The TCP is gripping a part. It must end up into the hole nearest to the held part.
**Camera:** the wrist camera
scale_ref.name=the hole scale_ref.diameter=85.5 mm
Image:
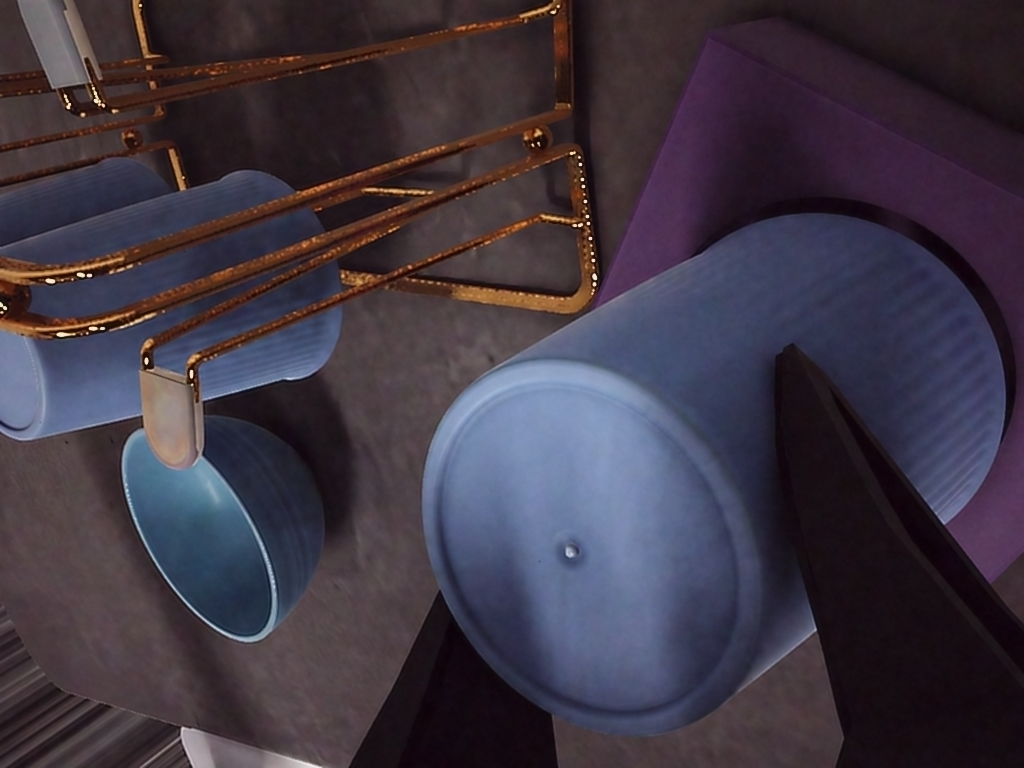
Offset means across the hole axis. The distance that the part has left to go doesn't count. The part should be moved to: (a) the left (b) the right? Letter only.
a
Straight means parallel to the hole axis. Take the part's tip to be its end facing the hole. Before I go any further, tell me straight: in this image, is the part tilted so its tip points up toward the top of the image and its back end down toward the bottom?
No
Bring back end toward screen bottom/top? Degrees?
Toward screen bottom, 11°
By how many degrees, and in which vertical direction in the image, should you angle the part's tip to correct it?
11° up
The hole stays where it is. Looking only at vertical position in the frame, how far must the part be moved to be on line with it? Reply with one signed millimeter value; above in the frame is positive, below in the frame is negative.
+1.6 mm
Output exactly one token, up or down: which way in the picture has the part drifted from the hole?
down
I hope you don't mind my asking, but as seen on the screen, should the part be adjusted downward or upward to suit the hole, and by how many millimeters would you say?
Upward, 1.6 mm
